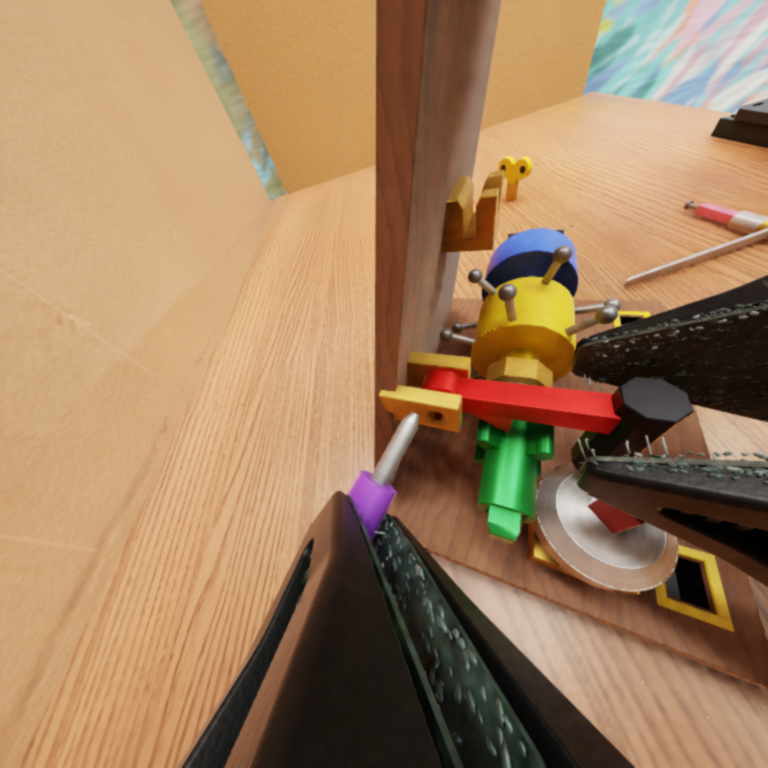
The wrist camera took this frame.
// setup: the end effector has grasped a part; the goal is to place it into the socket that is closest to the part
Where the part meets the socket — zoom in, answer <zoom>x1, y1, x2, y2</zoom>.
<zoom>370, 360, 500, 490</zoom>
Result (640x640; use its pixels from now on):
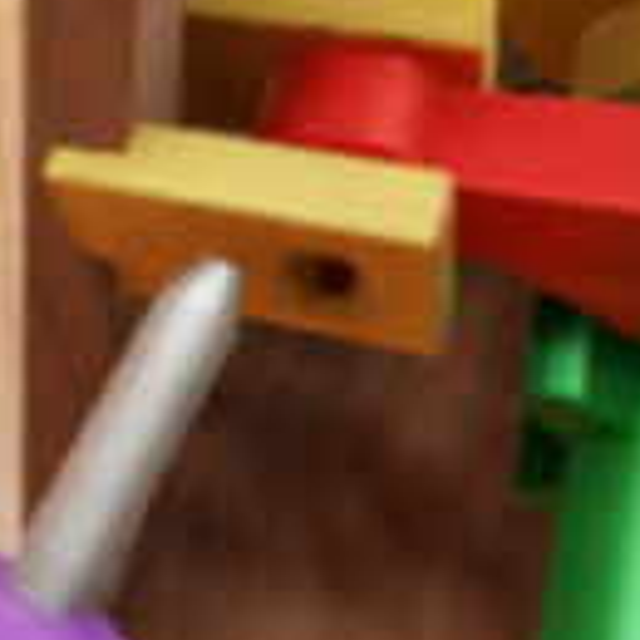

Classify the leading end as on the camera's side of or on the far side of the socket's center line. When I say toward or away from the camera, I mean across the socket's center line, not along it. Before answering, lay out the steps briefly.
Leading end at (225, 263), socket at (323, 284)
Gap along the axis ≈ 2.7 mm
Pushed straight in, it lands at (236, 230)
Its miss has a component of 25.8 px towards the camera
Scale that way ≈ 6.69 px/mm
Offset = 25.8 / 6.69 = 3.9 mm
So: Camera's side

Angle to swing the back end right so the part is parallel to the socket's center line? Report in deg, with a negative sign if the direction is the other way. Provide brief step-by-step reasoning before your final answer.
Leading end at (225, 263)
20 mm back along its center line: (80, 528)
If it were straight, that would be at (134, 546)
The difference has a component of 63.7 px left
At about 15.94 px/mm, that's 63.7 / 15.94 = 4.0 mm
Its back end leans asin(4.0 / 20) = 12° that way, so its leading end points right
So: +12

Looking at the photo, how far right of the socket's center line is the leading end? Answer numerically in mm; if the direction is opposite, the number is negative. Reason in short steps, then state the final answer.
Leading end at (225, 263), socket at (323, 284)
Gap along the axis ≈ 2.7 mm
Pushed straight in, it lands at (236, 230)
Its miss has a component of 98.5 px left
Scale that way ≈ 14.54 px/mm
Offset = 98.5 / 14.54 = 6.8 mm
So: -6.8

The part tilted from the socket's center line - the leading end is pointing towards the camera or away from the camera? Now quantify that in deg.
Towards, 21 deg

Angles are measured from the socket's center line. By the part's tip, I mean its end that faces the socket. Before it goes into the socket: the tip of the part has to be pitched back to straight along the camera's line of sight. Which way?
Away from the lens
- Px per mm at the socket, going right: 14.5
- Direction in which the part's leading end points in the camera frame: [0.49, -0.86, 0.13]
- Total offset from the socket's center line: 7.8 mm
